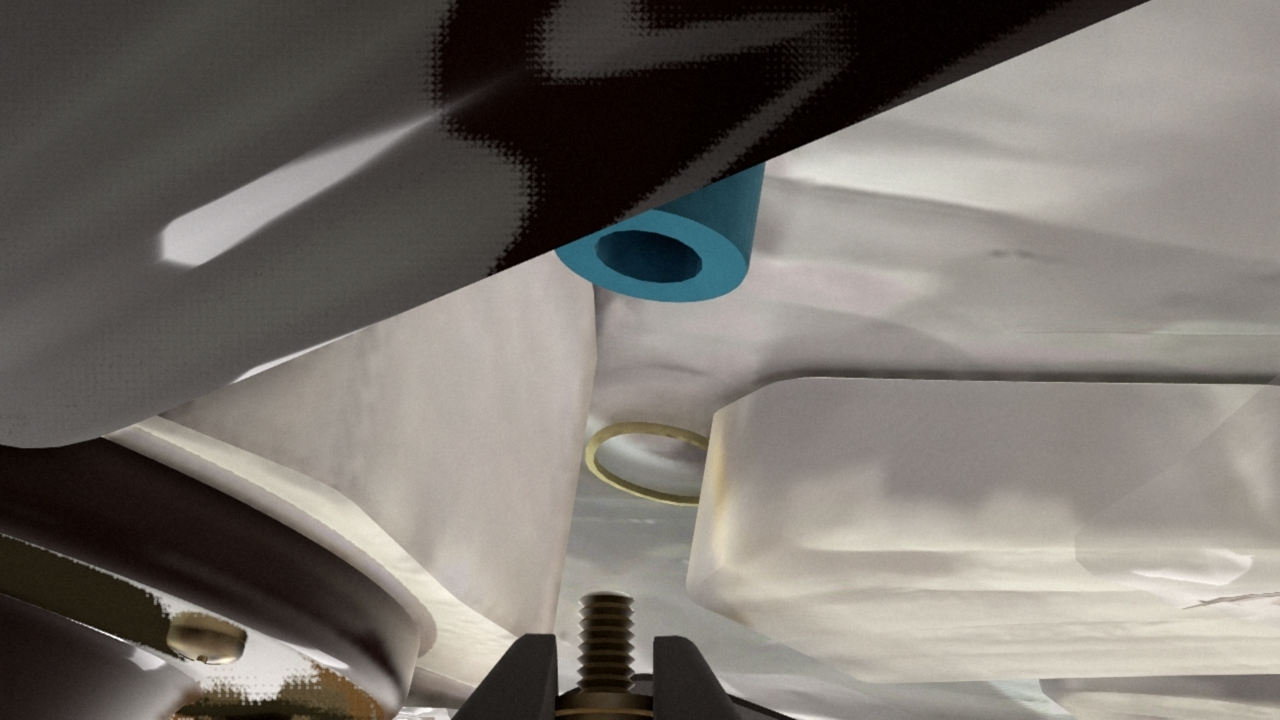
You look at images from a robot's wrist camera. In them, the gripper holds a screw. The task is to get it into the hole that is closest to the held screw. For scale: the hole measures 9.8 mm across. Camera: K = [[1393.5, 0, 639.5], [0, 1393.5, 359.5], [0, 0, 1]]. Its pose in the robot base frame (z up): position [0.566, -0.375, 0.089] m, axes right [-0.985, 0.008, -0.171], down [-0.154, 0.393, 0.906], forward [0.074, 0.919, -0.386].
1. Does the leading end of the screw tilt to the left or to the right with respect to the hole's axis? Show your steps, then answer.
Leading end at (606, 595)
10 mm back along its center line: (605, 714)
If it were straight, that would be at (585, 712)
The difference has a component of 20.1 px to the right
At about 12.04 px/mm, that's 20.1 / 12.04 = 1.7 mm
Its back end leans asin(1.7 / 10) = 10° that way, so its leading end points to the left
Answer: left
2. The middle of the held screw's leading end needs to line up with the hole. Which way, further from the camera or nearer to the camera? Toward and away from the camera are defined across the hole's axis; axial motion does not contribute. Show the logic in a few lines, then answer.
Leading end at (606, 595), hole at (648, 257)
Gap along the axis ≈ 29.6 mm
Pushed straight in, it lands at (663, 289)
Its miss has a component of 28.8 px further from the camera
Scale that way ≈ 4.83 px/mm
Offset = 28.8 / 4.83 = 6.0 mm
Answer: nearer
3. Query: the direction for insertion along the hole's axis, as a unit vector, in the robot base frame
[0.00, 0.00, -1.00]
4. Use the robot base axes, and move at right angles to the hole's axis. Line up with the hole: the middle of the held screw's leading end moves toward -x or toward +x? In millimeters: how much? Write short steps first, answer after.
Move to the right ≈ -1.9 mm, along [-1.00, 0.08, 0.00]
Move further from the camera ≈ -6.0 mm, along [0.08, 1.00, 0.00]
x: -1.9 × -1.0 + -6.0 × 0.08 = 1.4 mm
Answer: 1.4 mm +x
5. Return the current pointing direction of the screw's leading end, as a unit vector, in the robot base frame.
[0.17, -0.01, -0.99]
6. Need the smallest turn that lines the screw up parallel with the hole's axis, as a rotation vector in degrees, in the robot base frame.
[1, 10, 0]
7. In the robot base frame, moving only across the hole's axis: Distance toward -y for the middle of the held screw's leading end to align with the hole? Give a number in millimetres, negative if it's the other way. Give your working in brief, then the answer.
Move to the right ≈ -1.9 mm, along [-1.00, 0.08, 0.00]
Move further from the camera ≈ -6.0 mm, along [0.08, 1.00, 0.00]
y: -1.9 × 0.08 + -6.0 × 1.0 = -6.2 mm
Answer: +6.2
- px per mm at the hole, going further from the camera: 5.0
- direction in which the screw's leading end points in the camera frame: [0.00, -0.92, 0.38]
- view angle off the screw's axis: 77 degrees
